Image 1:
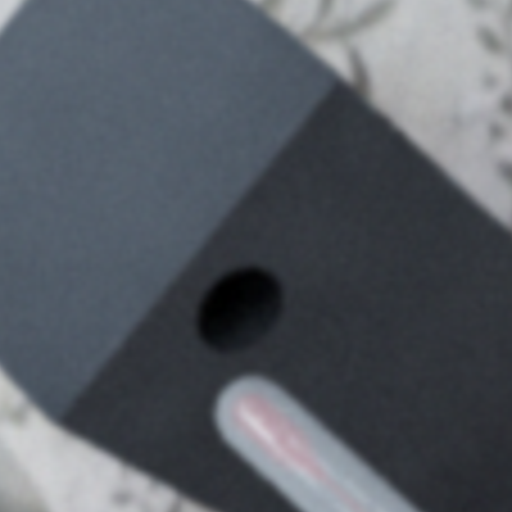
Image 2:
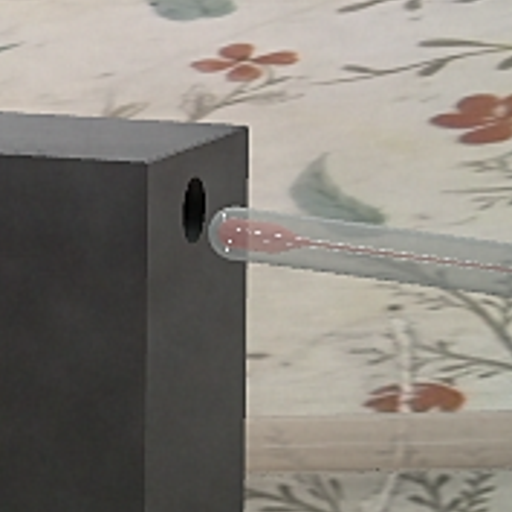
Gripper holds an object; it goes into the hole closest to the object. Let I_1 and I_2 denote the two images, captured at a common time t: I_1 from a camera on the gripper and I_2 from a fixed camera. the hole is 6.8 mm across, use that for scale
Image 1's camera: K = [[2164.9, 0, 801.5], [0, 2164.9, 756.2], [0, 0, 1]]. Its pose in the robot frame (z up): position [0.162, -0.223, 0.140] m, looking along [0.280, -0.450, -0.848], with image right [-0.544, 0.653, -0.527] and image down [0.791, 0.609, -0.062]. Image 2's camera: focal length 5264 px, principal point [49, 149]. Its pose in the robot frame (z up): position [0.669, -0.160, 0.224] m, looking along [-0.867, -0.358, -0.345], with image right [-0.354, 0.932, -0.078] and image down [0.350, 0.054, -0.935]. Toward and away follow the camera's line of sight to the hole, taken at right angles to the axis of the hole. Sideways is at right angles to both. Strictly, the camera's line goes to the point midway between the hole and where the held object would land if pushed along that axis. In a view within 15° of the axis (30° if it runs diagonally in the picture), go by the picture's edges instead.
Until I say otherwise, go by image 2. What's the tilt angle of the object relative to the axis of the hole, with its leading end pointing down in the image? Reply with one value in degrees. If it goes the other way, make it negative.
-4
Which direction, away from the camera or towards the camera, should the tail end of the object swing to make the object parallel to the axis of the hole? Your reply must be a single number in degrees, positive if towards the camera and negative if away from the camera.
+2
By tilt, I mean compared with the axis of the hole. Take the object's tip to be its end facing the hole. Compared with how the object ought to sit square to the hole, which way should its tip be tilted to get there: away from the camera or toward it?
Away from the camera
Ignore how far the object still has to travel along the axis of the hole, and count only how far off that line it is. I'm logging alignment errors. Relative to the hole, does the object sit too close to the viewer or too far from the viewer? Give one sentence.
It sits too close to the viewer.
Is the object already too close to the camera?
Yes
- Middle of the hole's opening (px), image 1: [240, 310]
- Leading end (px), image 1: [232, 395]
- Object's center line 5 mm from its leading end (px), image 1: [275, 433]
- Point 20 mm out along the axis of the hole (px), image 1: [401, 465]
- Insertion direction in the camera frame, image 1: [-0.65, -0.61, 0.45]
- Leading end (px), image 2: [209, 229]
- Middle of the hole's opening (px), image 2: [194, 210]
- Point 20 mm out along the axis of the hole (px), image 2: [382, 221]
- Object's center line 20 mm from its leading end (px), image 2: [401, 255]
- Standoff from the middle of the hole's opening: 3.4 mm
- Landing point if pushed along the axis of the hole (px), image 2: [177, 227]
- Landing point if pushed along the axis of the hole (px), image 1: [206, 369]
